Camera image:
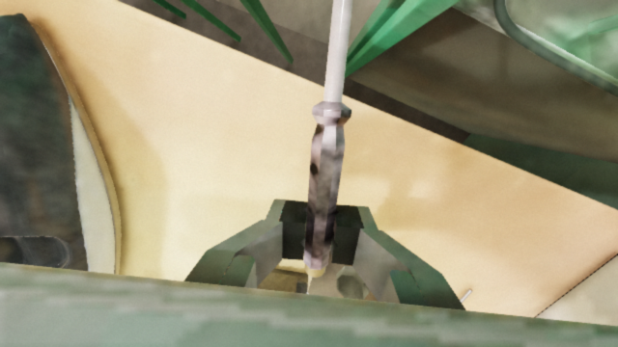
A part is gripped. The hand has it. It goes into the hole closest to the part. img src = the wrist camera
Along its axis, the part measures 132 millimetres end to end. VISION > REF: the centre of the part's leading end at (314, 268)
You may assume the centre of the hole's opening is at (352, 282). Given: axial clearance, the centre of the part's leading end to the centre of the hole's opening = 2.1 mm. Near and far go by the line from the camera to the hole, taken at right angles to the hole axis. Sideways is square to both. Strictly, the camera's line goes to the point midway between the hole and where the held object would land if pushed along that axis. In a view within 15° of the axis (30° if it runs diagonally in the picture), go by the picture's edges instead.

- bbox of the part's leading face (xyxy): [304, 260, 325, 278]
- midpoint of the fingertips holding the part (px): (319, 214)
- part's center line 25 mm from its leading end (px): (319, 227)
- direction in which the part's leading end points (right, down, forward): [-0.06, 0.91, 0.41]
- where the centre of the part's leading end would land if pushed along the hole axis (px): (314, 270)
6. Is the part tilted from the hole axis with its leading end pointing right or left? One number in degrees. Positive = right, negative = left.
5
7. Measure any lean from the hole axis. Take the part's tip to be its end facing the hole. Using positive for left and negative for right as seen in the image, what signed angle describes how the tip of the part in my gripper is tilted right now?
-5°
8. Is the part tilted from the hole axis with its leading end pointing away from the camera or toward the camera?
toward
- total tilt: 20°
